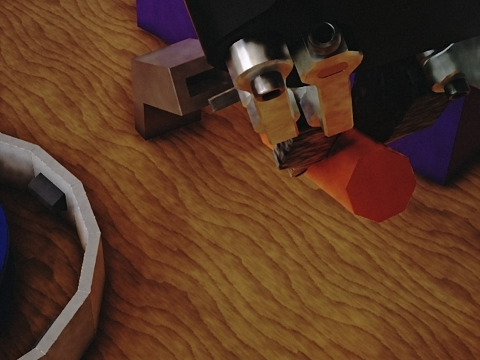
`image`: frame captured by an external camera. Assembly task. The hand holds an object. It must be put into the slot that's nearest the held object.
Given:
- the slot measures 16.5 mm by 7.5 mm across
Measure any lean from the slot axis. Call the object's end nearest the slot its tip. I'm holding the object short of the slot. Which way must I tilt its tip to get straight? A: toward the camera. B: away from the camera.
A

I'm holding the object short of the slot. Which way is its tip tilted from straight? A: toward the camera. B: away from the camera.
B

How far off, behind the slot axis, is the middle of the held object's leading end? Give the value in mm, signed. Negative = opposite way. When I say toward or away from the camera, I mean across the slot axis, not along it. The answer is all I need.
-3

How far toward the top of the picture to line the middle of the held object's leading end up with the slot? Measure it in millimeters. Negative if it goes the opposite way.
4

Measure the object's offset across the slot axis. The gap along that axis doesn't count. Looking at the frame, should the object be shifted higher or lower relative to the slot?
Higher

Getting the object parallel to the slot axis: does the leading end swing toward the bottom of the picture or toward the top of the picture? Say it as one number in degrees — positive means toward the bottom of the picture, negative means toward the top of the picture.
6.2

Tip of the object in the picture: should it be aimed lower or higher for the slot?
lower

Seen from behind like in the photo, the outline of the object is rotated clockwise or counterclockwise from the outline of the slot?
counterclockwise

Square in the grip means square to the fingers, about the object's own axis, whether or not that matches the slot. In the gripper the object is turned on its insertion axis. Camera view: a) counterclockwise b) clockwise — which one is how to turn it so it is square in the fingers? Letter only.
b

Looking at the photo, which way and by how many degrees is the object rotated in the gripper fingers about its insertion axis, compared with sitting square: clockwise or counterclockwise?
counterclockwise, 9.7°
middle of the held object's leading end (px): (227, 97)
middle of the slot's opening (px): (206, 80)
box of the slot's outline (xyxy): [185, 64, 228, 97]
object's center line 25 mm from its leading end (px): (246, 111)
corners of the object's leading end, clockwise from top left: (206, 99), (242, 82), (247, 95), (212, 111)
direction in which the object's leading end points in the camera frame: [-0.27, -0.26, 0.93]
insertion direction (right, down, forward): [-0.47, -0.20, 0.86]
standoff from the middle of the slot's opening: 25 mm
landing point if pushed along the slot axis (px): (196, 88)
